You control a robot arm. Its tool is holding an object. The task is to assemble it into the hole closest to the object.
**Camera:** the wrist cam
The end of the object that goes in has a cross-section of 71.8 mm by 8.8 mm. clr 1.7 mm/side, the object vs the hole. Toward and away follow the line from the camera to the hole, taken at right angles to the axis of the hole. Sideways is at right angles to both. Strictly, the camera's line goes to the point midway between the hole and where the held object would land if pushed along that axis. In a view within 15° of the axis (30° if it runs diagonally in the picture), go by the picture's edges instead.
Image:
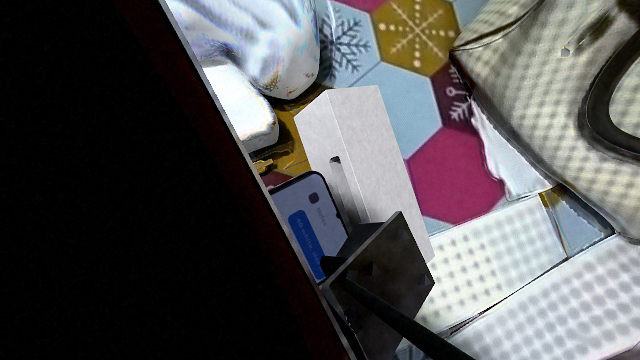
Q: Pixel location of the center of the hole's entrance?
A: [350, 209]
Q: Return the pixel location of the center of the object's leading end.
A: [338, 213]
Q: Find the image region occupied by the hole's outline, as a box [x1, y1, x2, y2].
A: [330, 156, 372, 260]
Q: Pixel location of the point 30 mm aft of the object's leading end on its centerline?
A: [301, 235]
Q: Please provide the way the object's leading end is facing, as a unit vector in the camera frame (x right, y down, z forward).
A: [0.84, -0.43, 0.34]
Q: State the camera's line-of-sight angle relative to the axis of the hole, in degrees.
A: 52°
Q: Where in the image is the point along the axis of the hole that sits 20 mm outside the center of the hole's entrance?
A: [329, 220]
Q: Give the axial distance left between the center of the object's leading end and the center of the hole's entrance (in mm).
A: 6.3 mm
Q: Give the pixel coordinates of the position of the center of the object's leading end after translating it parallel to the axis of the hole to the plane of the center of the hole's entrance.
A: [345, 209]
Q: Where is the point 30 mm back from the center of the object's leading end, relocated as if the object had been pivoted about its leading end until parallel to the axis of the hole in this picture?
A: [303, 231]
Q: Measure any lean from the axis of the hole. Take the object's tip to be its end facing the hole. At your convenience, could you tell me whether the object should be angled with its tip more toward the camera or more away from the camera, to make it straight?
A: Away
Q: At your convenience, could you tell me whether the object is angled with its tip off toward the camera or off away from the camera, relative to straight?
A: Toward
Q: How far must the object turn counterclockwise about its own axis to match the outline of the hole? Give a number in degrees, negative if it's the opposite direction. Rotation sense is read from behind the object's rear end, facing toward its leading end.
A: 6
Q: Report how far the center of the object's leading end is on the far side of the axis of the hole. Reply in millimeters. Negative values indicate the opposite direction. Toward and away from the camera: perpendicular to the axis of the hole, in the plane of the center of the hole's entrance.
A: 6.1
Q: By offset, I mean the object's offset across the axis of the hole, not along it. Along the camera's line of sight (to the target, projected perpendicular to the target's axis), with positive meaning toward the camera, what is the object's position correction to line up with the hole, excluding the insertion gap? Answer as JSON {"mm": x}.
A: {"mm": 6.1}
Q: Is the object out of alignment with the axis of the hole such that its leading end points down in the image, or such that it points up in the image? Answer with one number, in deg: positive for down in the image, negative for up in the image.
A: -3
